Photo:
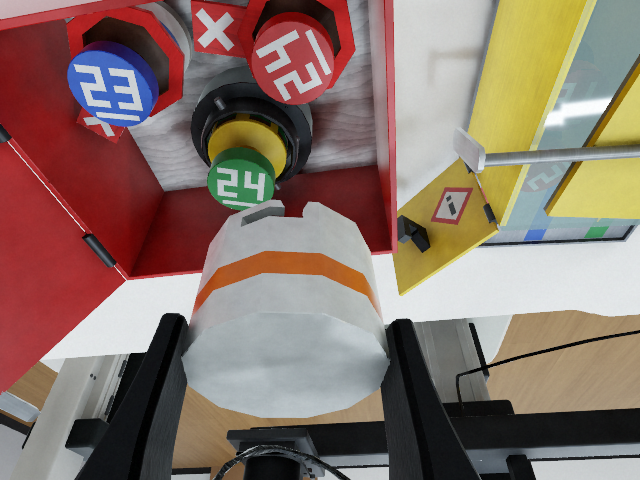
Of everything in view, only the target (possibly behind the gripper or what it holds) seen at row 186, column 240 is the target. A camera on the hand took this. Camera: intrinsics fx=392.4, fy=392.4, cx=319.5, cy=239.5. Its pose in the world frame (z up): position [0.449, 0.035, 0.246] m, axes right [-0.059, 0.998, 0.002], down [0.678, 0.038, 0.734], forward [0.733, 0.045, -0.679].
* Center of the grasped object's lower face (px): (290, 262)
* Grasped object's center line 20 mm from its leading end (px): (289, 302)
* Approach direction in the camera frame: [0.00, -0.73, 0.68]
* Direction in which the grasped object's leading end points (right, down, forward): [-0.03, -0.67, 0.74]
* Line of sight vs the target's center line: 41°
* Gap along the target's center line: 51.8 mm
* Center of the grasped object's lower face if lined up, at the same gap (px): (223, 268)
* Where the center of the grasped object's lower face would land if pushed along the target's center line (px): (295, 180)
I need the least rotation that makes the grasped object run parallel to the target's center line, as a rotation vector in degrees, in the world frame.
[2, 5, 0]
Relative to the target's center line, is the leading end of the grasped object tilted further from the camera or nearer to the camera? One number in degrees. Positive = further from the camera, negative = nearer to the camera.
5
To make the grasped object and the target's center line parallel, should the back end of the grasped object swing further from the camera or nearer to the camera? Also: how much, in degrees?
5° further
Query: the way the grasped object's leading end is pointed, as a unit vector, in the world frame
[0.09, -0.03, -1.00]
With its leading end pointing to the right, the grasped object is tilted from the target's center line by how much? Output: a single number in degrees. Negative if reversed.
-1
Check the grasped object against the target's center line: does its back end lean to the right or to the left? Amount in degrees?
1° right
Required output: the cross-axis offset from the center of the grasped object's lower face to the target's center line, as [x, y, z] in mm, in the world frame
[5.3, -27.1, 0.0]
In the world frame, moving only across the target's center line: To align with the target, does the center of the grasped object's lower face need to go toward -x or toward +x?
+x
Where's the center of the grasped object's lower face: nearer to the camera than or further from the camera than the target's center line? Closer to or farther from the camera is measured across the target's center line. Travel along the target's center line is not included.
Nearer
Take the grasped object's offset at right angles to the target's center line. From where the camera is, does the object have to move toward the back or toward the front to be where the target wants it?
back
